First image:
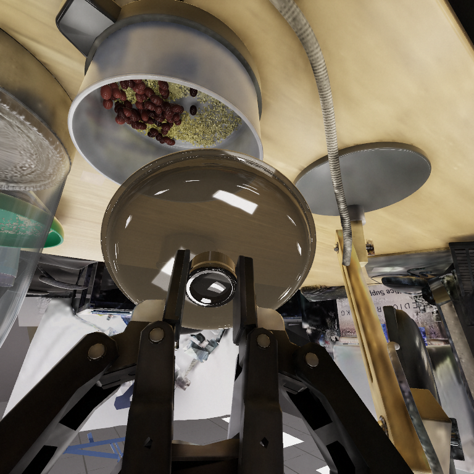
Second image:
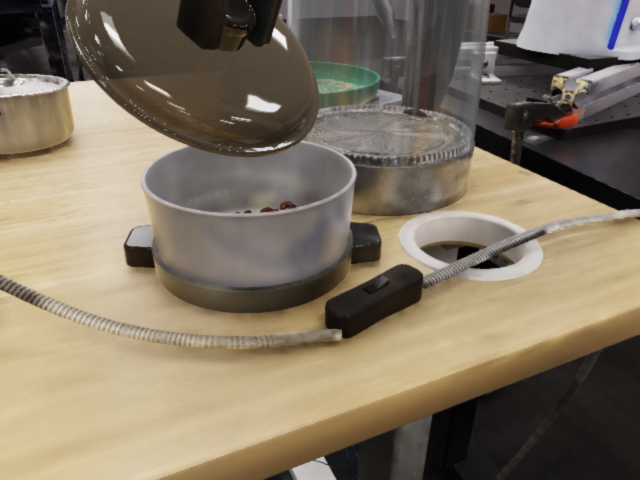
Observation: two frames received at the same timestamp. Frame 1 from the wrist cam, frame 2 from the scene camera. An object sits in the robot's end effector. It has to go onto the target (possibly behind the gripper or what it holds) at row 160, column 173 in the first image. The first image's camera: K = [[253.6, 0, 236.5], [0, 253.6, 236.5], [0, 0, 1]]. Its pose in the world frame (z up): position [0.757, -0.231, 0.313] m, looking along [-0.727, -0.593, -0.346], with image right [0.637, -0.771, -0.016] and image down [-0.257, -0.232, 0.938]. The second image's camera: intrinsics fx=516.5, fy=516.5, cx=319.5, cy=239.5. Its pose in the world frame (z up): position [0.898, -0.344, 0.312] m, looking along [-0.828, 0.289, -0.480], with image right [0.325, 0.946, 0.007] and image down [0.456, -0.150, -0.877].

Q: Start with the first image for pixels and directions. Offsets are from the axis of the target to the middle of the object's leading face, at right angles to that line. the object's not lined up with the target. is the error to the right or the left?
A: to the right

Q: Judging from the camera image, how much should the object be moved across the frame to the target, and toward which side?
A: 29.4 mm toward the left

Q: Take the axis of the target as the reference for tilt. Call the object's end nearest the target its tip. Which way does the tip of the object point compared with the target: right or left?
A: Right

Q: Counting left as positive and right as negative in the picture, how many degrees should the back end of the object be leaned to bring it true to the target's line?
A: -3.0°

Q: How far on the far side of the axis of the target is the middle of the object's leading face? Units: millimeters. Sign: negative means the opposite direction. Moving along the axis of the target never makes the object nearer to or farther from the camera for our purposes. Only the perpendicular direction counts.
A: -8.6

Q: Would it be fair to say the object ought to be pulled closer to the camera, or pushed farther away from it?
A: pushed

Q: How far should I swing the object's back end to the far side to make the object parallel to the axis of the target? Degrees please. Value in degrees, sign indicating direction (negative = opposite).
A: 39.0
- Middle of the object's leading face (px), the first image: (212, 255)
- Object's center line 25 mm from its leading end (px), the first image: (211, 283)
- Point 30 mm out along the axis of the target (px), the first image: (168, 199)
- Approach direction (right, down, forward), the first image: [0.02, -0.94, 0.35]
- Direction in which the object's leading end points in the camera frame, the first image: [-0.07, -0.51, 0.86]
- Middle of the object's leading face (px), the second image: (206, 54)
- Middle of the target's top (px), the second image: (250, 168)
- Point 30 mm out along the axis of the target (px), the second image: (247, 118)
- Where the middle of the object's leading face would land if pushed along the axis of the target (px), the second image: (218, 186)
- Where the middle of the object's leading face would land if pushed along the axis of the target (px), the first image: (217, 158)
